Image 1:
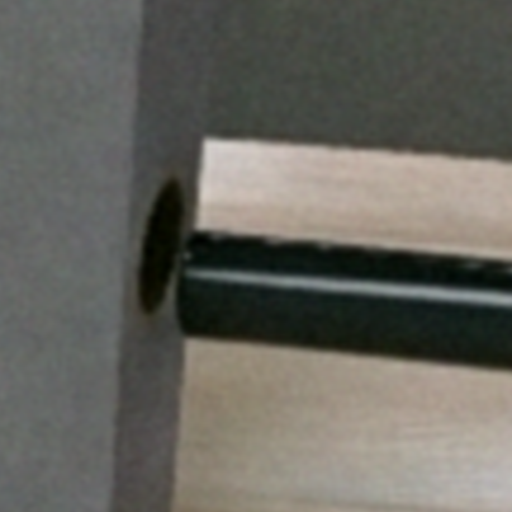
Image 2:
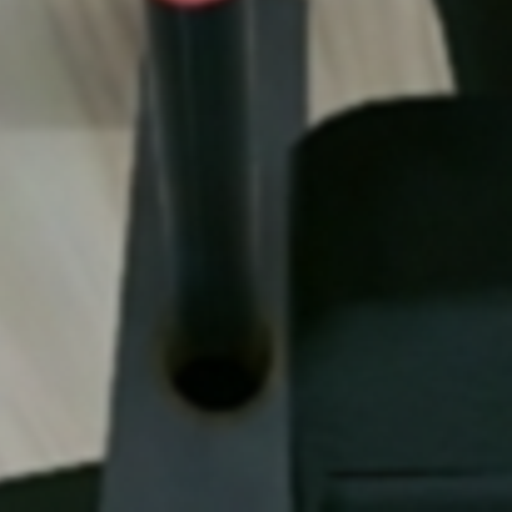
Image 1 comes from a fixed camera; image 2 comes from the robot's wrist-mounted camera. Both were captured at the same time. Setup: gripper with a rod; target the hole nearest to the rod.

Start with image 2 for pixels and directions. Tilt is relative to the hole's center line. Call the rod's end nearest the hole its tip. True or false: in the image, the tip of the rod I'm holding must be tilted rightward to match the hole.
False
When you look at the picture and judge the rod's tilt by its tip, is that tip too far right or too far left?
The tip is too far right.
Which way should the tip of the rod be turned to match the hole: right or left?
Left
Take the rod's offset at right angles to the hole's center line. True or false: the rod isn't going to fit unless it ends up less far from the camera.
True
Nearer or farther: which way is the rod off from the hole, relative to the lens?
Farther
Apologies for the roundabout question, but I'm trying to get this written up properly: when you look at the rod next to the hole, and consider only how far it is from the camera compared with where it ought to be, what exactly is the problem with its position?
It's too far from the camera
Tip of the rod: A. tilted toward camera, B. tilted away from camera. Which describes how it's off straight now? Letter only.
B
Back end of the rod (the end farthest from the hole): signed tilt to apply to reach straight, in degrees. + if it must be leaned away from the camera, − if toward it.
4°
